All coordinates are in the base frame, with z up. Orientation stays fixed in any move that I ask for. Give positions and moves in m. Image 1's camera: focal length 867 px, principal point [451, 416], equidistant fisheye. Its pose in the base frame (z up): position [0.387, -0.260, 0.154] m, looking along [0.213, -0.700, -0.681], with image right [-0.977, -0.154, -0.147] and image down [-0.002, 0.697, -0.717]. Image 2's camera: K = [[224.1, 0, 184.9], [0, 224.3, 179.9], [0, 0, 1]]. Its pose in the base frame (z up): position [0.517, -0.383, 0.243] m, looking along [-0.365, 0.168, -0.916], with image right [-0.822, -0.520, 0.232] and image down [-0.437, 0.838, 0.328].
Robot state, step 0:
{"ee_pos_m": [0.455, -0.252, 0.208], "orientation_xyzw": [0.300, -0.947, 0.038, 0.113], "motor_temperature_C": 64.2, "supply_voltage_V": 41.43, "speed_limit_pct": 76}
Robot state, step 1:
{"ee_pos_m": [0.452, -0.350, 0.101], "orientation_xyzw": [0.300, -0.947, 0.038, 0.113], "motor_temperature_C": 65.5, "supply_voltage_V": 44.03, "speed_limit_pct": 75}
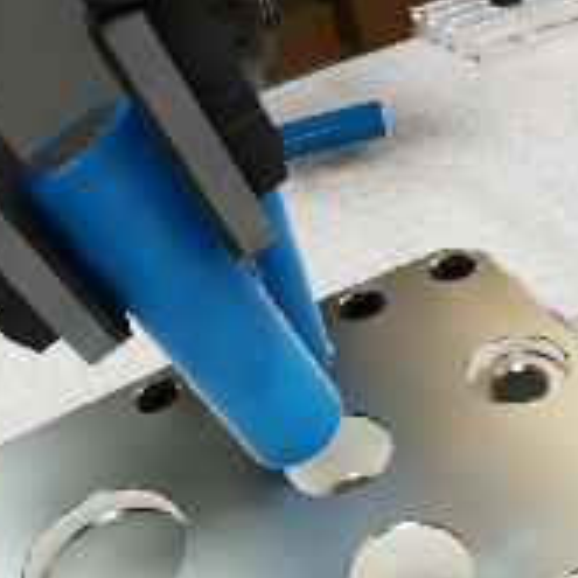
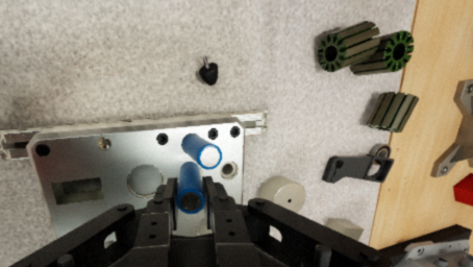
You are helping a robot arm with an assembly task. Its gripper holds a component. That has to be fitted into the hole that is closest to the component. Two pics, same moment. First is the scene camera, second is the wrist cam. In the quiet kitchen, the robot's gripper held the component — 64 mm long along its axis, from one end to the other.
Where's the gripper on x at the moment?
0.452

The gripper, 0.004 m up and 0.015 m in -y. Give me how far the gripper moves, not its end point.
[0.000, -0.015, 0.004]

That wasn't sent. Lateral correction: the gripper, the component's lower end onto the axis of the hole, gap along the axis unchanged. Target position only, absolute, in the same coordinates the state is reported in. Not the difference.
[0.445, -0.347, 0.101]
